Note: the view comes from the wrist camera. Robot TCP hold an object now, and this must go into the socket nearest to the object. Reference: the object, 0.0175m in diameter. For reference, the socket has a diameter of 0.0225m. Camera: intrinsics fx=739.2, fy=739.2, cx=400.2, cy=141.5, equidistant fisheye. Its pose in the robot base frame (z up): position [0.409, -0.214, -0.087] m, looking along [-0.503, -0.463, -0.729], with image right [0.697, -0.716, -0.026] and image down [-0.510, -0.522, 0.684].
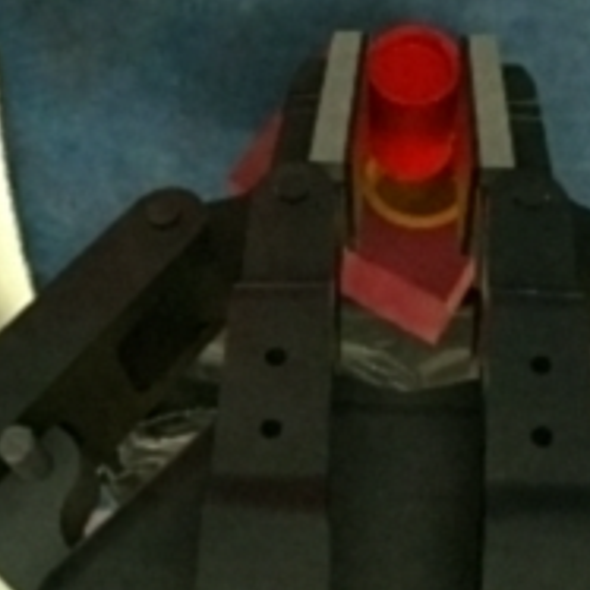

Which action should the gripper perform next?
Move the object 2 mm right and 3 mm to the near side. Then guide it straight in.
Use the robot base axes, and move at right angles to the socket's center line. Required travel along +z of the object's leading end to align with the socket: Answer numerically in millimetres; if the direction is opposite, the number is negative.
3
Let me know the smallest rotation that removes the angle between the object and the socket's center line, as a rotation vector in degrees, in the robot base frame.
[0, 0, -1]
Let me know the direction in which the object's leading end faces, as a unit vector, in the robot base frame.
[-0.69, -0.65, -0.32]
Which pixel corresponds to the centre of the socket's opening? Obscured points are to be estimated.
(419, 170)
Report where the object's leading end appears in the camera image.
(410, 144)
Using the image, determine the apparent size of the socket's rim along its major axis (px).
101 px
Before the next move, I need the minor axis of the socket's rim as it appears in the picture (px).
90 px
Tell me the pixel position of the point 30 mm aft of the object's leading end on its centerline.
(413, 67)
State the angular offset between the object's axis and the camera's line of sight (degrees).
28°
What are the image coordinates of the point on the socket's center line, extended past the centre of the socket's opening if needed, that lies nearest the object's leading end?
(421, 157)
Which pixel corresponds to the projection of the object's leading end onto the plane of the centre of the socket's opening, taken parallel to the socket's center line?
(409, 158)
